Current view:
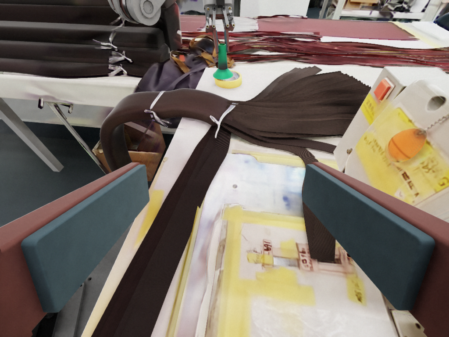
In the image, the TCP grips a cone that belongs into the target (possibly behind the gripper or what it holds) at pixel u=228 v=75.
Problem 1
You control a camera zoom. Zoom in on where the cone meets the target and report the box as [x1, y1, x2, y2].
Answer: [170, 10, 270, 110]
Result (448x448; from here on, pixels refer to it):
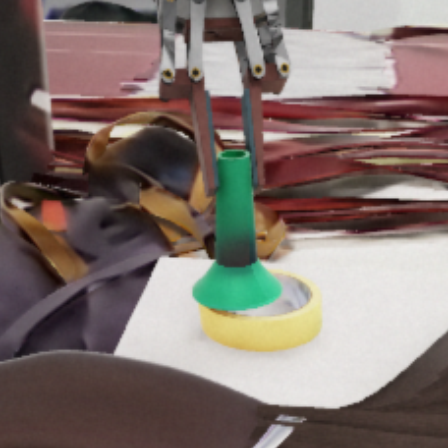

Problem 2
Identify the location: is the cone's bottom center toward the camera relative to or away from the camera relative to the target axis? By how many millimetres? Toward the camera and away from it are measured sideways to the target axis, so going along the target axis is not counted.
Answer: Can't tell exactly from this view: probably between 13.0 mm toward and 1.0 mm away. I'd look again from closer, or from another side.

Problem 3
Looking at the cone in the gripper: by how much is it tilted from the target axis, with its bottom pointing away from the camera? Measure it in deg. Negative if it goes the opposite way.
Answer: -2
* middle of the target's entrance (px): [259, 293]
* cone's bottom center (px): [237, 291]
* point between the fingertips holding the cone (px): [234, 187]
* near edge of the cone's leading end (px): [236, 310]
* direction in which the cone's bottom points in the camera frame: [0.03, 0.69, 0.73]
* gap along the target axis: 4.4 mm
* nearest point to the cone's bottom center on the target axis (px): [259, 288]
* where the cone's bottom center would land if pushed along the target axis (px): [237, 297]
